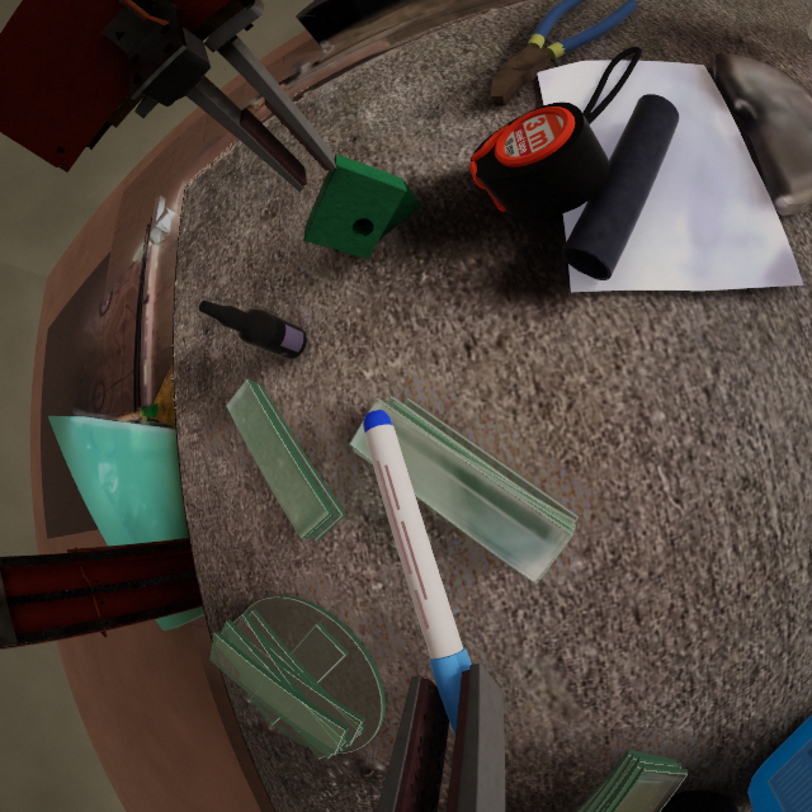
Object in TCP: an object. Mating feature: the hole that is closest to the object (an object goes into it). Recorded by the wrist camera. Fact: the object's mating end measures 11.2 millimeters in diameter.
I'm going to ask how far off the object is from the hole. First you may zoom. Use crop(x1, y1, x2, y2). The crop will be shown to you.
crop(150, 120, 630, 600)
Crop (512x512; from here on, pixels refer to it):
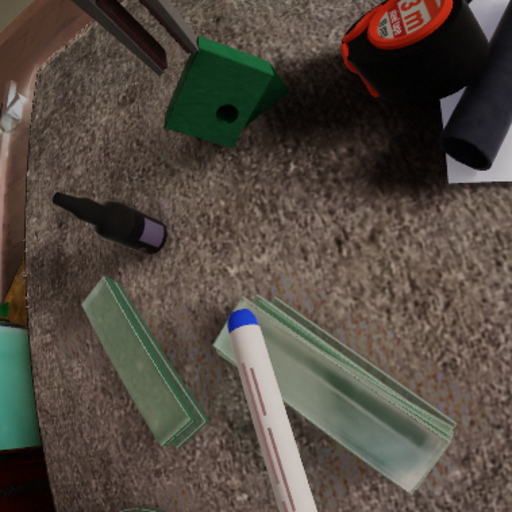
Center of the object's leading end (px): (238, 310)
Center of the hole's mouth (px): (227, 114)
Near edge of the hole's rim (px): (226, 104)
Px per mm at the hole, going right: 1.7
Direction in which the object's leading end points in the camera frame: [-0.28, -0.86, 0.42]
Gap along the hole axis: 141.9 mm
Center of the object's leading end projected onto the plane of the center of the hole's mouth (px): (215, 110)
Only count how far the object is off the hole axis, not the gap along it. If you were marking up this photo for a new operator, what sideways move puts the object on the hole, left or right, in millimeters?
Right, 6.3 mm
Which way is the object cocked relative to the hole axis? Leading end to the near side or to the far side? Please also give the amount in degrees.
9° to the near side
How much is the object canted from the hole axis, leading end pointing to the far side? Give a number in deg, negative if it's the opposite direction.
-9
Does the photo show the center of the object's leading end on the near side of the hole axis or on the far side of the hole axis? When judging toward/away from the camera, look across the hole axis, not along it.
Near side
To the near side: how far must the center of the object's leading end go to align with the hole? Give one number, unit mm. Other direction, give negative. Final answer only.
-3.6
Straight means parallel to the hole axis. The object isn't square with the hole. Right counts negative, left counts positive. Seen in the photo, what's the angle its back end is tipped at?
-8°
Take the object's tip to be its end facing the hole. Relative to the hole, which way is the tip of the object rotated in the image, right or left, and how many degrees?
Left, 8 degrees
